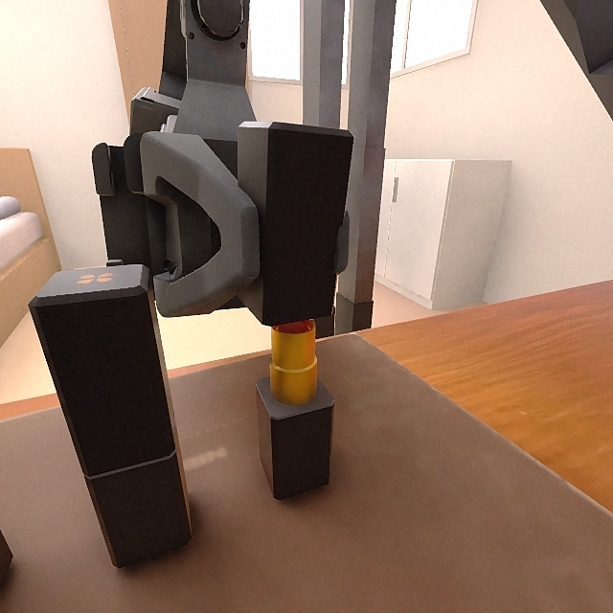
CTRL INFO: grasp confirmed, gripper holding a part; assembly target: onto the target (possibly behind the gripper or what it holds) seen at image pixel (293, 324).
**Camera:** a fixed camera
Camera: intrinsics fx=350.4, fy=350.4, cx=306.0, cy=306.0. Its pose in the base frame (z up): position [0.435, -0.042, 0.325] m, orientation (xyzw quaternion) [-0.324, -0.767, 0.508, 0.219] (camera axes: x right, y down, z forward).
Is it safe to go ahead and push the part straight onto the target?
Not yet. Swing the part's top 4° left and 3° farther from the camera, pivoting on its leading end. Shift the part 0.2 cm right and 0.4 cm farther from the camera. Then push it straight on.
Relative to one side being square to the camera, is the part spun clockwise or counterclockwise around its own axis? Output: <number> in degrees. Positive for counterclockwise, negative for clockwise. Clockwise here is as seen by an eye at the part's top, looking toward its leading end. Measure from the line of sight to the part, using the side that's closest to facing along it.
28
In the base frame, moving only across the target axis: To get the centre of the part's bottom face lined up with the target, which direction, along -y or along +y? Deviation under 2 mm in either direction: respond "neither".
neither
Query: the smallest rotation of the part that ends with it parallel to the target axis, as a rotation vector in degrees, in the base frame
[5, 1, 0]
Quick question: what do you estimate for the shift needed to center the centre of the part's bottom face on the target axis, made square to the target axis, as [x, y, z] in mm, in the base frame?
[-4.3, -1.2, 0.0]
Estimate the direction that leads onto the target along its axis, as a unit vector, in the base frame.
[0.00, 0.00, -1.00]
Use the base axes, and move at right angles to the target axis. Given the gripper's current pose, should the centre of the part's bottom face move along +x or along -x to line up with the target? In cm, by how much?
0.4 cm -x
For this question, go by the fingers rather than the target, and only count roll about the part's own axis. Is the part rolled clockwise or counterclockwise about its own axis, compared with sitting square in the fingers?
Counterclockwise
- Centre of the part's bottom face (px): (284, 304)
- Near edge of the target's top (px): (293, 334)
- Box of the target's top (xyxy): [270, 315, 315, 334]
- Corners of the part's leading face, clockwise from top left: (235, 294), (299, 286), (336, 314), (264, 327)
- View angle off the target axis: 64°
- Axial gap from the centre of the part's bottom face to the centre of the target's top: 0.8 cm
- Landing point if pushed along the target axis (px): (285, 330)
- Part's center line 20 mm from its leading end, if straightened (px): (283, 231)
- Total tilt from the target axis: 5°
